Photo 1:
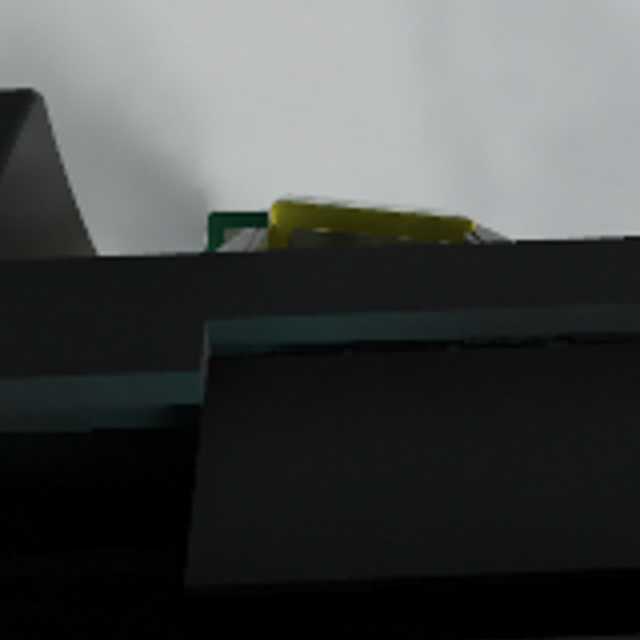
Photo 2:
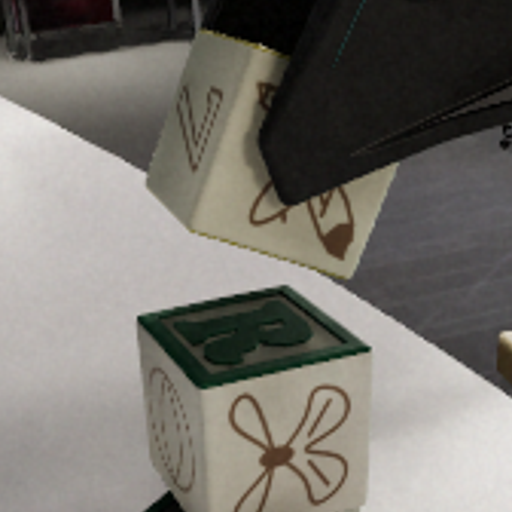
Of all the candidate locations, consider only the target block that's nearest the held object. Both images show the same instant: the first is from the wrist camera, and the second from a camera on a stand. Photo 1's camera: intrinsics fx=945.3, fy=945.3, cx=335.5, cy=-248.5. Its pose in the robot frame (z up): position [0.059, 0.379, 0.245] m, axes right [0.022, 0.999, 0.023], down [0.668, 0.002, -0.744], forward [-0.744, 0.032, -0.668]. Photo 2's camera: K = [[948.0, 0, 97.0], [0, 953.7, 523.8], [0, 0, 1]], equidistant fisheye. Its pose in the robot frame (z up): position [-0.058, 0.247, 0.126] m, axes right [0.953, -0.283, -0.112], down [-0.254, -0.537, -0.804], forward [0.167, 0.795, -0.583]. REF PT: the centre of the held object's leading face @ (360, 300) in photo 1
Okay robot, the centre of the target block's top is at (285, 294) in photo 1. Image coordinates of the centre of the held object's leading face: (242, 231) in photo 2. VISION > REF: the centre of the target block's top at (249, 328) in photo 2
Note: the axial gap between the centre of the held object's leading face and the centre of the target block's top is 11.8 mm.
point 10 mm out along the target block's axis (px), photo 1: (284, 272)
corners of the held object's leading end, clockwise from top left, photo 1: (281, 192), (453, 209), (446, 416), (260, 397)
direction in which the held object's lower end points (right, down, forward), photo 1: [0.00, 0.40, 0.92]
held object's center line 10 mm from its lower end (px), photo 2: (263, 177)
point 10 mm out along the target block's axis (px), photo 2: (247, 270)
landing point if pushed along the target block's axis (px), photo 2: (245, 295)
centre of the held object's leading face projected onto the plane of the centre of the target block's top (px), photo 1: (357, 324)
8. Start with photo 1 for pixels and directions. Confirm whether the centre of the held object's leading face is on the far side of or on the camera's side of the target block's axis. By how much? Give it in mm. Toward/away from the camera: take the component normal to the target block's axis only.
camera's side, 4.4 mm
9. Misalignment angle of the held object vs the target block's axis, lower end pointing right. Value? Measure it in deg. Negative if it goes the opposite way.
0
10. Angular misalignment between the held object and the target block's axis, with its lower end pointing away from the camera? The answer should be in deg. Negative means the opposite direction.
+25
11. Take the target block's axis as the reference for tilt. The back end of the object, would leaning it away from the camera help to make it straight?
Yes
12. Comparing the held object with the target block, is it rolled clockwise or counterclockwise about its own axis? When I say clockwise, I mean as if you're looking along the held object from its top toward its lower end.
clockwise
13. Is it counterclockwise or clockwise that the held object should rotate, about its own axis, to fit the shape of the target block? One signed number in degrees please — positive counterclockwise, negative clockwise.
+6
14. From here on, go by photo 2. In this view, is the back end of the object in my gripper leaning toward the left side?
No
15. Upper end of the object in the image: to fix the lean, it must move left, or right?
left
